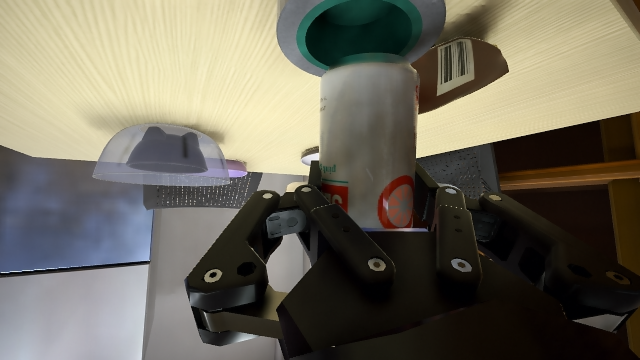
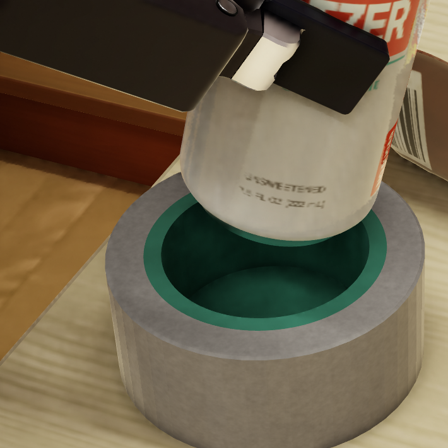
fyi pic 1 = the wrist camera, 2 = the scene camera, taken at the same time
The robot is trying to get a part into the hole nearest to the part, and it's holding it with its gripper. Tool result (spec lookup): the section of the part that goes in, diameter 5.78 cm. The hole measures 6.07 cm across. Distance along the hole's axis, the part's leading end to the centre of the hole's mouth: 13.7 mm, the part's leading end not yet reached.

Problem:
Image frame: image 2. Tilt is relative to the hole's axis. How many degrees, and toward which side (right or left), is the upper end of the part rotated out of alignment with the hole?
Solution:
13° to the right
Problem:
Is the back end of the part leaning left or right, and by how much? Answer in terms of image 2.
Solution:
Right, 13°
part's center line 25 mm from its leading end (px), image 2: (289, 127)
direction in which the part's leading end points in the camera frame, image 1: [0.01, -0.99, -0.11]
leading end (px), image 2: (274, 195)
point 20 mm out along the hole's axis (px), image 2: (262, 194)
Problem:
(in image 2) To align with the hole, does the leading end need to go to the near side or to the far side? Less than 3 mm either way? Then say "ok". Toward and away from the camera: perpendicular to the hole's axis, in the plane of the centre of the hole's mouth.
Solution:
near side
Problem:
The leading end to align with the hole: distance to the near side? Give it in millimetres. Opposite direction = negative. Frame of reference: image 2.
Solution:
6.9
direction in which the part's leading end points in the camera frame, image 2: [-0.22, 0.76, 0.62]
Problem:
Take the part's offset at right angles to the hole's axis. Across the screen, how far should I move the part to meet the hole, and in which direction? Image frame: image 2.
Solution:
3.5 mm to the left
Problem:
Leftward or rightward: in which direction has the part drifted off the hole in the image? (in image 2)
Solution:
Rightward
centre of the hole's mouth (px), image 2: (265, 247)
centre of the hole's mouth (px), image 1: (357, 41)
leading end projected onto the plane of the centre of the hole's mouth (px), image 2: (276, 231)
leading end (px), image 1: (368, 67)
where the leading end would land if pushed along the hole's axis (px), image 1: (367, 45)
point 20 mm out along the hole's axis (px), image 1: (357, 73)
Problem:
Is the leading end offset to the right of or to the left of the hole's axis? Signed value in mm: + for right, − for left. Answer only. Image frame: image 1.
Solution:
6.1
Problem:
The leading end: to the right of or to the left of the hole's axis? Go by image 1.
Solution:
right
